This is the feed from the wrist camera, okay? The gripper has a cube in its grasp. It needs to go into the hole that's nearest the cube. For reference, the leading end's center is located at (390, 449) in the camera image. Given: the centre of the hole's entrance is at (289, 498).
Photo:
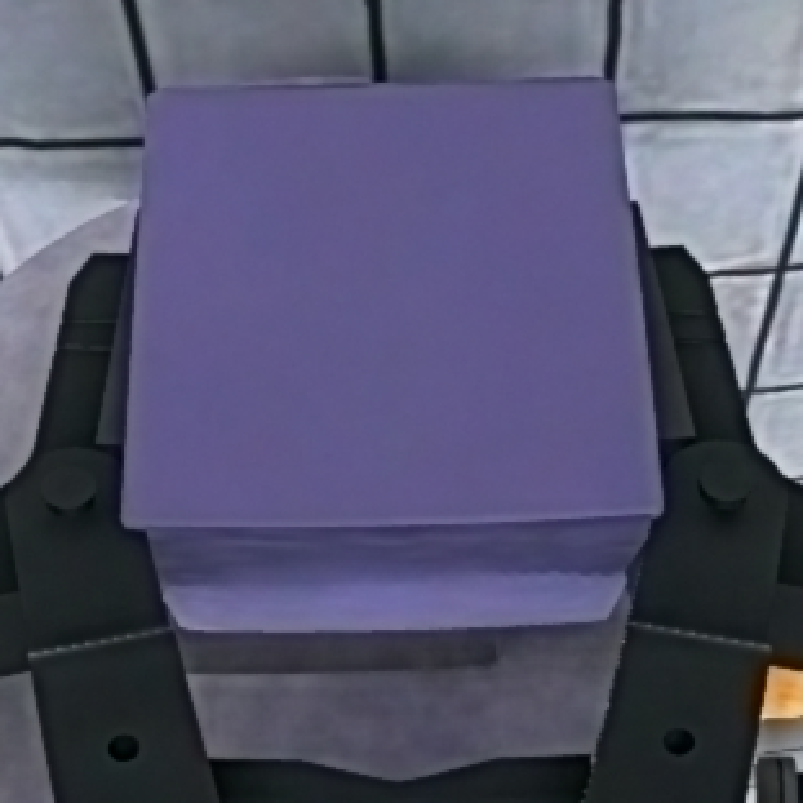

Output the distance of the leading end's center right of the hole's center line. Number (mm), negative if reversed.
14
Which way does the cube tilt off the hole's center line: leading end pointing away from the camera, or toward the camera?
away
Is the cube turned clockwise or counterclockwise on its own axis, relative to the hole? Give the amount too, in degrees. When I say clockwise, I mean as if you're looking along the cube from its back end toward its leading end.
0°
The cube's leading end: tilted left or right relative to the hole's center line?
left
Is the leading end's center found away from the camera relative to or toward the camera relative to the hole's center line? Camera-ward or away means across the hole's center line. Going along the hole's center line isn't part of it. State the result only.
toward
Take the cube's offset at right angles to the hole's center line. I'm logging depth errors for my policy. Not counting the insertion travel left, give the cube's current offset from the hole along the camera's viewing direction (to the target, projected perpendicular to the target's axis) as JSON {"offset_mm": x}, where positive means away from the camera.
{"offset_mm": -2}
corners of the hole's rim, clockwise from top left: (106, 347), (483, 331), (504, 664), (71, 672)
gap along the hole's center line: 12 mm
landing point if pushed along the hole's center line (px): (395, 493)
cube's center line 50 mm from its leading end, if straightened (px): (365, 205)
